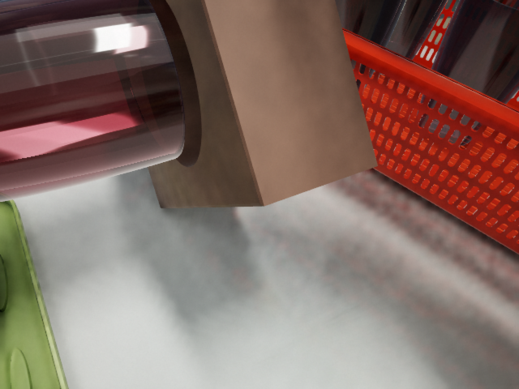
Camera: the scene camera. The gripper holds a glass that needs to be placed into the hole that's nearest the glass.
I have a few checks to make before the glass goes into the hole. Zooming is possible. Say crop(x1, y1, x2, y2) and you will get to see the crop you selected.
crop(0, 0, 290, 290)
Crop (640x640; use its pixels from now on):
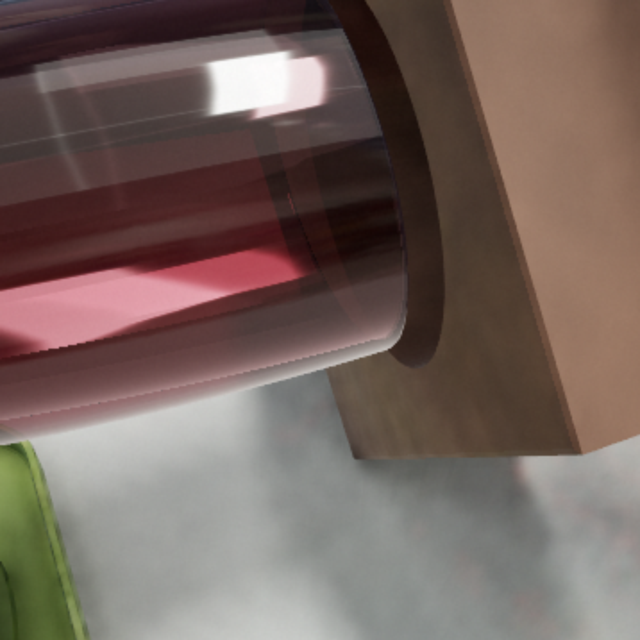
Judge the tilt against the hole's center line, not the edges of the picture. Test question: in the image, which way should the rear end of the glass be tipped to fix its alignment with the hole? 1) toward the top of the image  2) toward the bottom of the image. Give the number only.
1
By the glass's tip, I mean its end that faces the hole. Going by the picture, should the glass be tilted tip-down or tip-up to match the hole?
tip-down
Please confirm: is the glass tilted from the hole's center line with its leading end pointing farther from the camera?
yes
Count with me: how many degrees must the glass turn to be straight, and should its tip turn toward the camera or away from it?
2 degrees, toward the camera.
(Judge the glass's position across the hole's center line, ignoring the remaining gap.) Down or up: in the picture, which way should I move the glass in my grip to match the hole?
down
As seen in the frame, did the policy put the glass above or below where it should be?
Above
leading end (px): (329, 171)
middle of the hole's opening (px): (365, 185)
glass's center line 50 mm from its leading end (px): (63, 225)
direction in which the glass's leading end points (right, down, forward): [0.84, -0.32, 0.44]
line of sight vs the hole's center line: 74°
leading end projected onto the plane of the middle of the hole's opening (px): (357, 166)
